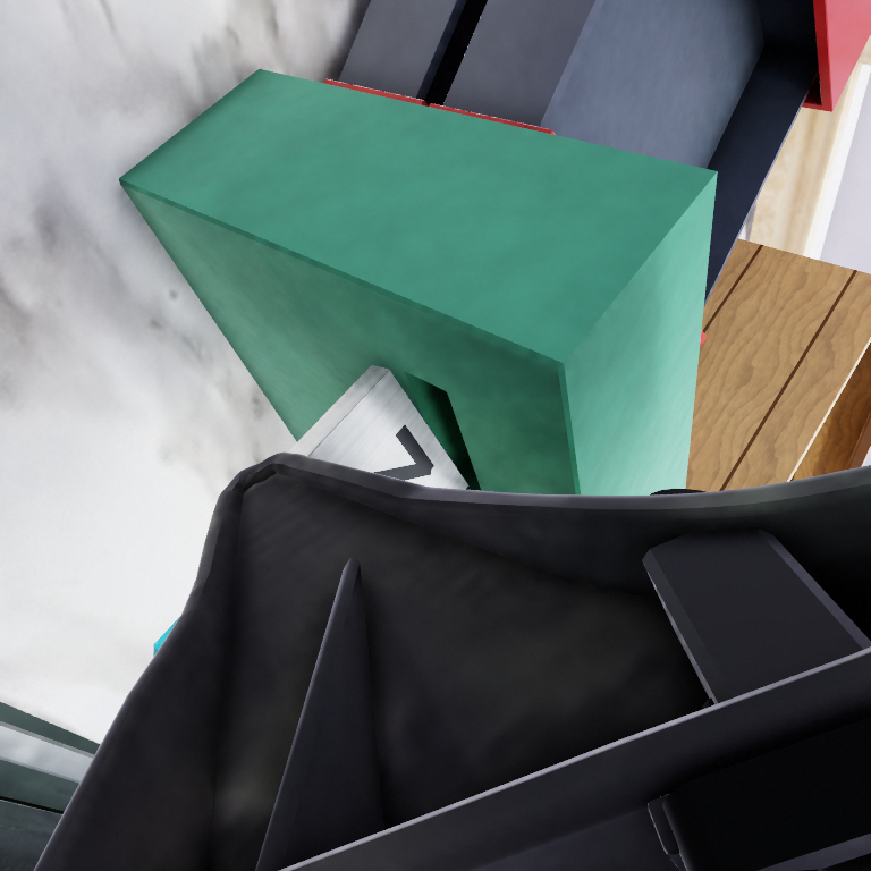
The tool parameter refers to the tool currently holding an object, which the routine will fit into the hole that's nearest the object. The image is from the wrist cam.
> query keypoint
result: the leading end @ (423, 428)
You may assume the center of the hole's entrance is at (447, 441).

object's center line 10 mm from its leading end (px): (391, 464)
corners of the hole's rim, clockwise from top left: (403, 370), (446, 391), (484, 500), (448, 479)
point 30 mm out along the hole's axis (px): (349, 558)
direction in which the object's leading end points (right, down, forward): [0.62, -0.71, 0.34]
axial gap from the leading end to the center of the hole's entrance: 0.5 mm
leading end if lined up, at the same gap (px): (446, 443)
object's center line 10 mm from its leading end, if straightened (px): (391, 464)
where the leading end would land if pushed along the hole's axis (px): (424, 426)
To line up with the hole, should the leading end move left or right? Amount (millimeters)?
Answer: right, 5.4 mm
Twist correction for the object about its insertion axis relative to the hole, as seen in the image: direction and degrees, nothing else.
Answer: clockwise 19°
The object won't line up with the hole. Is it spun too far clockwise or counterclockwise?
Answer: It's spun 19° too far counterclockwise.
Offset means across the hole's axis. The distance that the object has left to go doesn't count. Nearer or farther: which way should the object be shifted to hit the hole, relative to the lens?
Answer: Nearer
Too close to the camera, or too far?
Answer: Too far.
